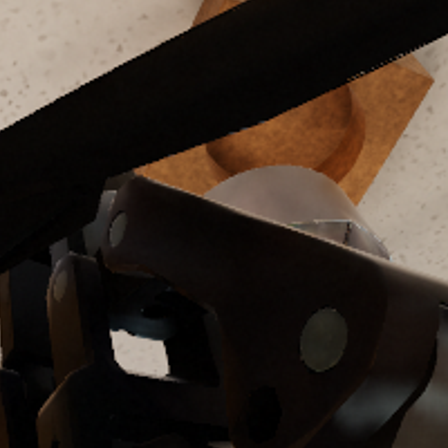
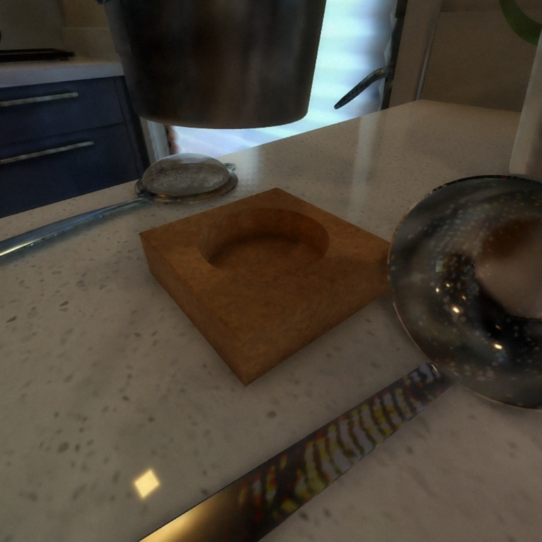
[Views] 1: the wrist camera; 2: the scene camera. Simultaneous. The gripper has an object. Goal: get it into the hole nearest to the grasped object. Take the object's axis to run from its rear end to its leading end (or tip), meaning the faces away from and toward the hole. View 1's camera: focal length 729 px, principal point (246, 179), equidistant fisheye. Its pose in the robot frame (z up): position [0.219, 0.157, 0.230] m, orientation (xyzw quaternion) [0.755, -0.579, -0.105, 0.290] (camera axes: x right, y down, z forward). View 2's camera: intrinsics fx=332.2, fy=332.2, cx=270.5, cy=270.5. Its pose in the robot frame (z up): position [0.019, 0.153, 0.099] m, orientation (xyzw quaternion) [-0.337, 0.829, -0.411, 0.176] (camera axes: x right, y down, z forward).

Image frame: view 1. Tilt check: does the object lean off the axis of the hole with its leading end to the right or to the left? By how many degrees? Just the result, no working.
Left, 2°
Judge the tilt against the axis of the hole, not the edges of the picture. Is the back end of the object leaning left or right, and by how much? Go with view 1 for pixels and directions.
Right, 2°
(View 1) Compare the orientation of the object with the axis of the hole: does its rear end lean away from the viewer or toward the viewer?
Away
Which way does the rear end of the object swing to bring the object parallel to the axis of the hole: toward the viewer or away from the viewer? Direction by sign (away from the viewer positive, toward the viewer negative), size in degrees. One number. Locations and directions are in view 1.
-2
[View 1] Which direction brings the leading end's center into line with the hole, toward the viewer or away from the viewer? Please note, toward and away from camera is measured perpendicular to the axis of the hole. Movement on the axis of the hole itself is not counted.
Away
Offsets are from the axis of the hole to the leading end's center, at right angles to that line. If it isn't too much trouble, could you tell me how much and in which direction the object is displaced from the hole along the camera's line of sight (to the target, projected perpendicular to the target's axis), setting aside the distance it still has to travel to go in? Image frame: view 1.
8 mm toward the camera
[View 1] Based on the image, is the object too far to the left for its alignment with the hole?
Yes
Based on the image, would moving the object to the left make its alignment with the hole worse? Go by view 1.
Yes
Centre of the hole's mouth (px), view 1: (286, 140)
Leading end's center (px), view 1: (265, 239)
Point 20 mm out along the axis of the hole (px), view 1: (300, 172)
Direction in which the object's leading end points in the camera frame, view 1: [-0.23, -0.58, 0.78]
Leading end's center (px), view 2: (223, 111)
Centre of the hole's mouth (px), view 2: (263, 237)
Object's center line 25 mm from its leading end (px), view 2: (218, 7)
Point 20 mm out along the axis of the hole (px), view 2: (262, 194)
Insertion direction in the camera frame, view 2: [0.01, 0.80, 0.60]
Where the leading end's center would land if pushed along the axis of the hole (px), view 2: (236, 257)
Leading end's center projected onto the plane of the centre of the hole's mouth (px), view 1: (233, 139)
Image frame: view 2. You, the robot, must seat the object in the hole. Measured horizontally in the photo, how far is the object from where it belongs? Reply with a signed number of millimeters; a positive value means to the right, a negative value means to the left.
-12 mm
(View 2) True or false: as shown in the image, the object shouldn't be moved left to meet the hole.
True
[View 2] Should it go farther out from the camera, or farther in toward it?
Farther out from the camera, 14 mm.
